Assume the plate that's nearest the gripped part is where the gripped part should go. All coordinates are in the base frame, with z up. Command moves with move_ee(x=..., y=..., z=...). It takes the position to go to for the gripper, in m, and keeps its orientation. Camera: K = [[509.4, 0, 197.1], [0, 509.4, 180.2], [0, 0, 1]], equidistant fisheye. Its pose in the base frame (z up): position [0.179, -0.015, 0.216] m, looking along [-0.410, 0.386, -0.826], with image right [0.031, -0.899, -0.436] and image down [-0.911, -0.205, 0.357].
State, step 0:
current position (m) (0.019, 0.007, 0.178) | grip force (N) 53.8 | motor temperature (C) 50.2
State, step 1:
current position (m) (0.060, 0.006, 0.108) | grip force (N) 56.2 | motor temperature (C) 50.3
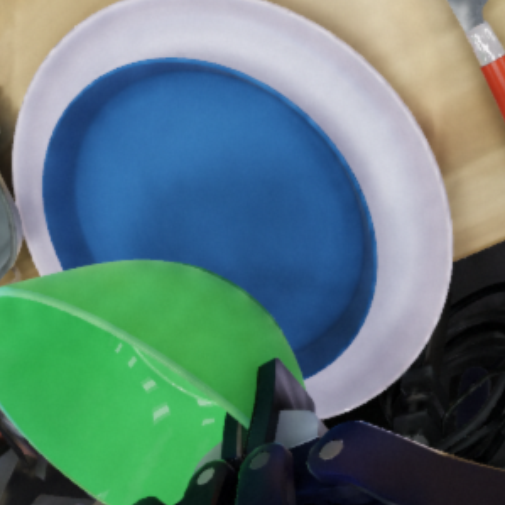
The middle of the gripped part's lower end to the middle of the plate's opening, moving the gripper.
move_ee(x=0.085, y=0.030, z=0.078)
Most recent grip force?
56.2 N
